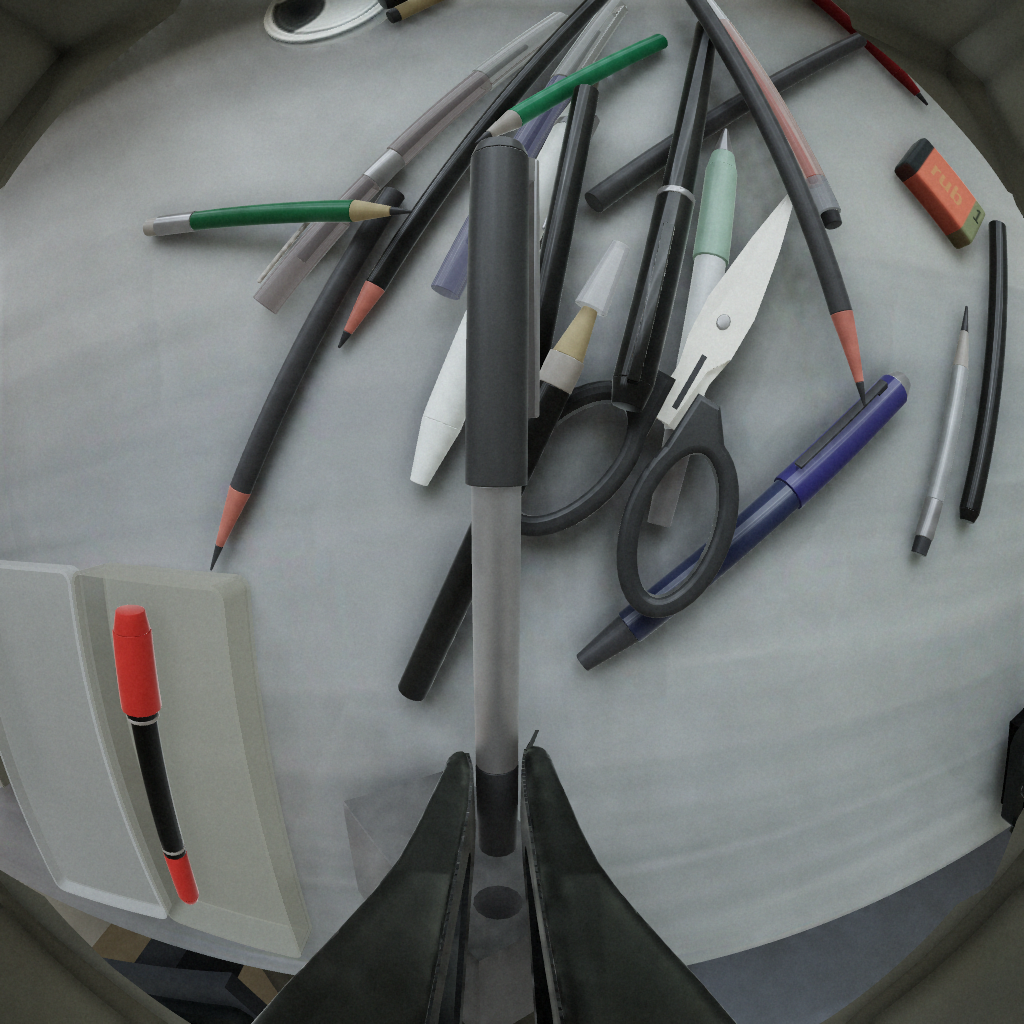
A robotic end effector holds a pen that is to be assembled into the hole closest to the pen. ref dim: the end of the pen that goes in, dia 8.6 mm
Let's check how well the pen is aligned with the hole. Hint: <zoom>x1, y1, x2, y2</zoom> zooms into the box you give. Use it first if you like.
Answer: <zoom>340, 700, 620, 980</zoom>
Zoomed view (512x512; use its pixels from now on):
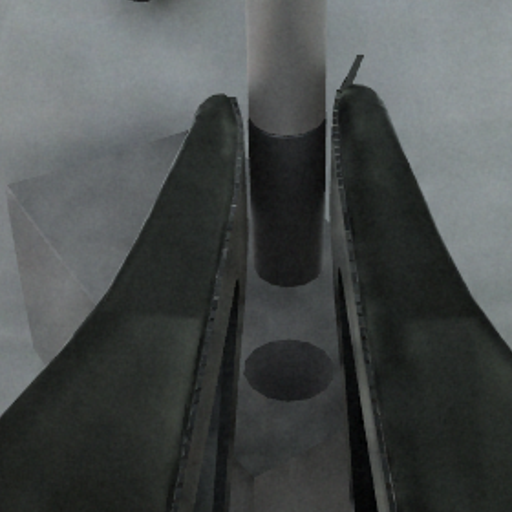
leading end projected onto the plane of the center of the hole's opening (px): [287, 348]
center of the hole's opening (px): [289, 369]
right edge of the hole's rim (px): [335, 369]
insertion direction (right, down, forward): [-0.02, 1.00, 0.09]
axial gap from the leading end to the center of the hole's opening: 15.8 mm
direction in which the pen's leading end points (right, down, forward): [-0.01, 0.99, 0.15]
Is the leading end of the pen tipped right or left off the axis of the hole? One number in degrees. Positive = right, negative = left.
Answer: 1
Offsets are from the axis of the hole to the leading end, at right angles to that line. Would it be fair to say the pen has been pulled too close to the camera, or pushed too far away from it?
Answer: pushed
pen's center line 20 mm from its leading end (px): [287, 140]
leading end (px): [288, 264]
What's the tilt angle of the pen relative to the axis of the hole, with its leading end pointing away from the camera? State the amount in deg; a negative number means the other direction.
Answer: 3
